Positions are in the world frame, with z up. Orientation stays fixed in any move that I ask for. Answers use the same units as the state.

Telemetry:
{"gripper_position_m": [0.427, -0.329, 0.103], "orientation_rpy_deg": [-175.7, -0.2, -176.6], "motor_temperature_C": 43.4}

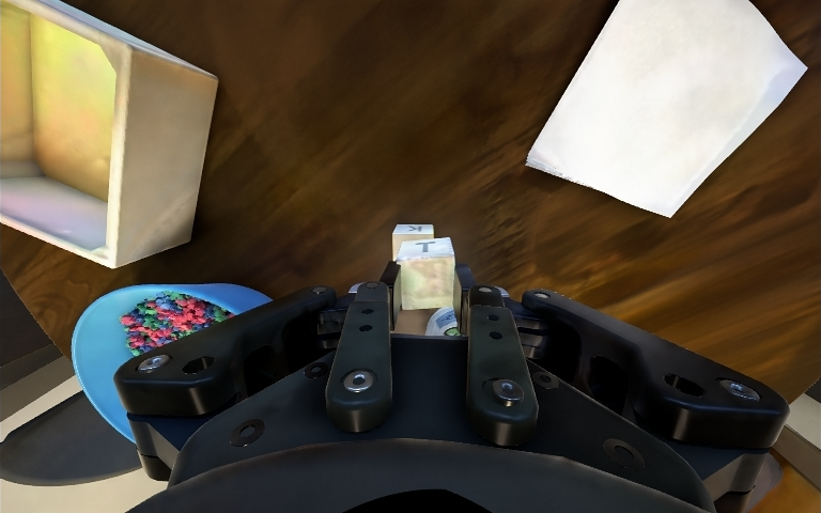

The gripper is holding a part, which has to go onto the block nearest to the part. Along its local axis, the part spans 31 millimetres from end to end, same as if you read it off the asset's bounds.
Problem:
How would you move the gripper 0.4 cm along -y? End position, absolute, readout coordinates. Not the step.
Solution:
[0.427, -0.333, 0.103]
